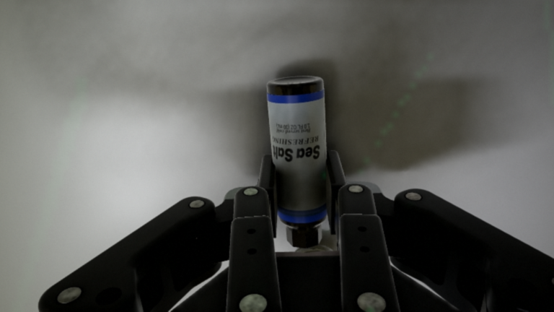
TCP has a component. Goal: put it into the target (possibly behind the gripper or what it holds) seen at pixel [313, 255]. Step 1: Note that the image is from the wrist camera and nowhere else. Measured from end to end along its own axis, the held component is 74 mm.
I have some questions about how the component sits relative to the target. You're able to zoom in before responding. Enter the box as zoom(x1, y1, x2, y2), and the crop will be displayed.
zoom(230, 132, 410, 312)
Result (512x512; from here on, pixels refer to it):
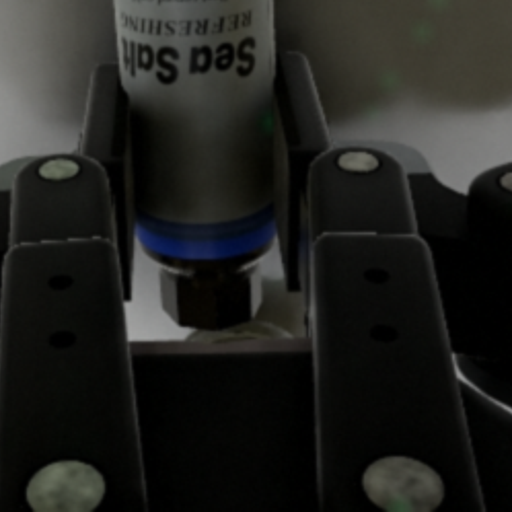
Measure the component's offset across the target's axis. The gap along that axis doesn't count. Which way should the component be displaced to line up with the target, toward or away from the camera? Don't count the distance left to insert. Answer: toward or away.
toward
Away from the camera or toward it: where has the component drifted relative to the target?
Away from it
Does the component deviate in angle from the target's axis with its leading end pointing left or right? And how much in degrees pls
0°
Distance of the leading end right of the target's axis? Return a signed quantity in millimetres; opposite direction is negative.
-4.1
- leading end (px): (211, 303)
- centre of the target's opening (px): (239, 351)
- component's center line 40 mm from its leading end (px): (197, 76)
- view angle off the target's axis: 56°
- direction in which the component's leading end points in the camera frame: [0.08, 0.94, 0.33]
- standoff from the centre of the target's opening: 8.2 mm
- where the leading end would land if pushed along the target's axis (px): (214, 346)
